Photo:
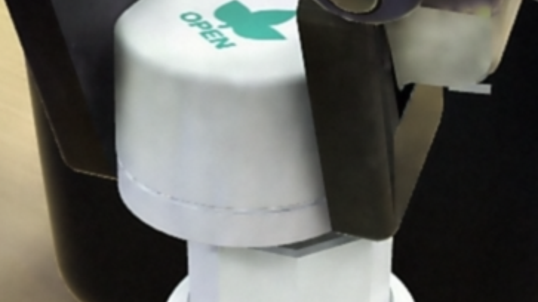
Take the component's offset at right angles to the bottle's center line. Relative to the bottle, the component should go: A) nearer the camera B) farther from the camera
B
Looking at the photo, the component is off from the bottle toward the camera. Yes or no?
Yes
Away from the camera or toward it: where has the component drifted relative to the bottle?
Toward it
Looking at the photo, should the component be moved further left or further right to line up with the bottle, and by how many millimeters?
Further right, 5.4 mm
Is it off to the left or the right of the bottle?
left
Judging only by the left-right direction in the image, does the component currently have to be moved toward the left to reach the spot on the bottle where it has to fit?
No
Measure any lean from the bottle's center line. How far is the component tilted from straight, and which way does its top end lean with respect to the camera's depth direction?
3 degrees, top end away from the camera
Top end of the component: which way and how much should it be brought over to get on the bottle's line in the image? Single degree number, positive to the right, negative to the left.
-2°
